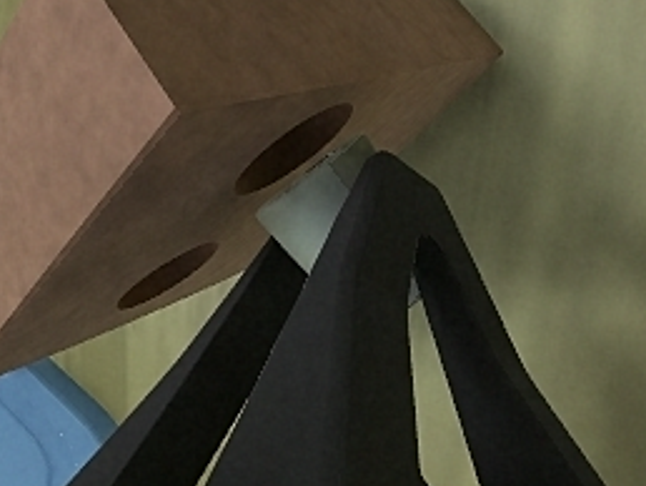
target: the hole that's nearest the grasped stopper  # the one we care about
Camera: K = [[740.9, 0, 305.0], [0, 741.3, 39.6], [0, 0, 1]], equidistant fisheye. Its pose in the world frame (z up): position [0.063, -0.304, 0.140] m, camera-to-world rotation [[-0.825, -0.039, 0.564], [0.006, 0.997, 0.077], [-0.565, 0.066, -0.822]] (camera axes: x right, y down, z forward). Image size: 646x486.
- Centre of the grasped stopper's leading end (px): (307, 171)
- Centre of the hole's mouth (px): (294, 150)
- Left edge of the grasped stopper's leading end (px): (253, 213)
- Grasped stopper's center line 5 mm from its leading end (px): (327, 196)
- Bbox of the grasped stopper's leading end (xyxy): [253, 129, 361, 213]
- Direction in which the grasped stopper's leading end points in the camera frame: [-0.61, -0.78, 0.10]
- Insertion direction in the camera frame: [-0.59, -0.73, 0.34]
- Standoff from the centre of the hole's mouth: 4.6 mm
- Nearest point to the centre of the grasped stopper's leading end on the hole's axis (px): (311, 172)
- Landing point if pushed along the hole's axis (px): (290, 149)
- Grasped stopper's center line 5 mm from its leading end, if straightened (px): (326, 196)

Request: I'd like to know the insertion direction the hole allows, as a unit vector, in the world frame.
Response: [0.70, -0.71, 0.00]

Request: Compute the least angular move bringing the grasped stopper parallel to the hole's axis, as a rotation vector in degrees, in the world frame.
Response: [9, 8, 7]

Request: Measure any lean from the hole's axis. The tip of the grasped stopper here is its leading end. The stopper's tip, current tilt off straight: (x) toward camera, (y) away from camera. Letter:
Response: x

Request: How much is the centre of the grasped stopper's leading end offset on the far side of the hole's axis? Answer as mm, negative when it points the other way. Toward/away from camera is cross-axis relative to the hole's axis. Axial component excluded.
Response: -2.2
